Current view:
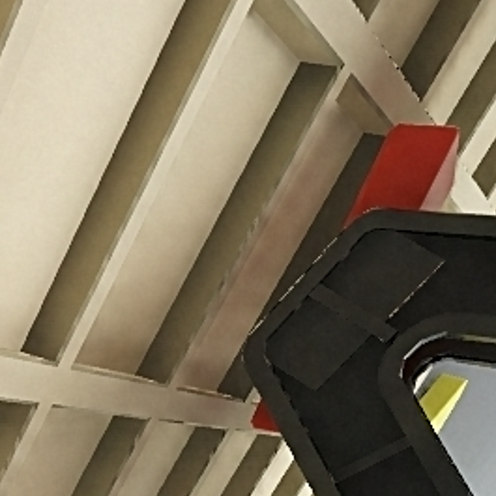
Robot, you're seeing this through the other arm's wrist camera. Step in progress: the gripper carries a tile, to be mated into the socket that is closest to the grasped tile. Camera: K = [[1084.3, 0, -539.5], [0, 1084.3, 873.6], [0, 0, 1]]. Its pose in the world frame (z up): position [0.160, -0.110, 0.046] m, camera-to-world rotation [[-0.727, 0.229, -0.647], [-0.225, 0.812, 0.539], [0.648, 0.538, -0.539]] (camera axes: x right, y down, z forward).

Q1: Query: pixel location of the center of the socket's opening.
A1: [289, 260]
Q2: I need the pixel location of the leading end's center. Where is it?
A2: [324, 297]
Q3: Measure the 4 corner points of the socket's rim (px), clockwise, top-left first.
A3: [350, 74], [399, 137], [244, 401], [177, 387]
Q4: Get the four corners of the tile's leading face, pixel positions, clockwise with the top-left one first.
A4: [393, 120], [398, 175], [272, 431], [247, 426]
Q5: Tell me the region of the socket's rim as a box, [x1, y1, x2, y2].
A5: [177, 74, 399, 401]
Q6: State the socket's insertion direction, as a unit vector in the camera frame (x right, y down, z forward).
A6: [-0.65, -0.54, 0.54]
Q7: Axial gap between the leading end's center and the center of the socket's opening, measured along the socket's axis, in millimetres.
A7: 5 mm
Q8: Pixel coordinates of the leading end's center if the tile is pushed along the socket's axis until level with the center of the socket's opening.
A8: [270, 285]
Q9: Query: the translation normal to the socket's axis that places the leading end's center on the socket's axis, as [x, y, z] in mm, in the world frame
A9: [-1.7, -2.5, 0.0]
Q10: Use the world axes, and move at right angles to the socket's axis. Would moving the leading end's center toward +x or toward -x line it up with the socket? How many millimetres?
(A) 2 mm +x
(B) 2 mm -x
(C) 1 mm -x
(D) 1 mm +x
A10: B
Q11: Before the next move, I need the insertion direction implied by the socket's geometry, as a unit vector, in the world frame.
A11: [0.00, 0.00, -1.00]
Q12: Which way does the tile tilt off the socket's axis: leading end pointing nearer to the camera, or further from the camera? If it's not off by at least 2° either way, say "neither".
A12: nearer
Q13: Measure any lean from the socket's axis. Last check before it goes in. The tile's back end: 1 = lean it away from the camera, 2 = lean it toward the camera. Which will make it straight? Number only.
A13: 2
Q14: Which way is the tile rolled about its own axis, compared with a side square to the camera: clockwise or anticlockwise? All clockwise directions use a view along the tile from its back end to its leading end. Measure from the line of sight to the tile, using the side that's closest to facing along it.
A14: clockwise
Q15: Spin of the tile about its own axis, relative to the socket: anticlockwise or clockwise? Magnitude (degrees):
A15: 1° clockwise
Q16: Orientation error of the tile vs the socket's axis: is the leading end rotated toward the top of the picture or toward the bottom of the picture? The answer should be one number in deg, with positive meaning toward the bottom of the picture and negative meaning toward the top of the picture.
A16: +5
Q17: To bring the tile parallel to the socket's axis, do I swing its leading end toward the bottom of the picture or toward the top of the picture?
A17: up
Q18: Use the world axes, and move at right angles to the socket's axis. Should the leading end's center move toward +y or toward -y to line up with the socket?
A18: -y
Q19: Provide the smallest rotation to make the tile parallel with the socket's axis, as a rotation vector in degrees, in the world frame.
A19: [-6, 7, 0]
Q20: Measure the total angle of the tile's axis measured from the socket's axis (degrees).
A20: 9
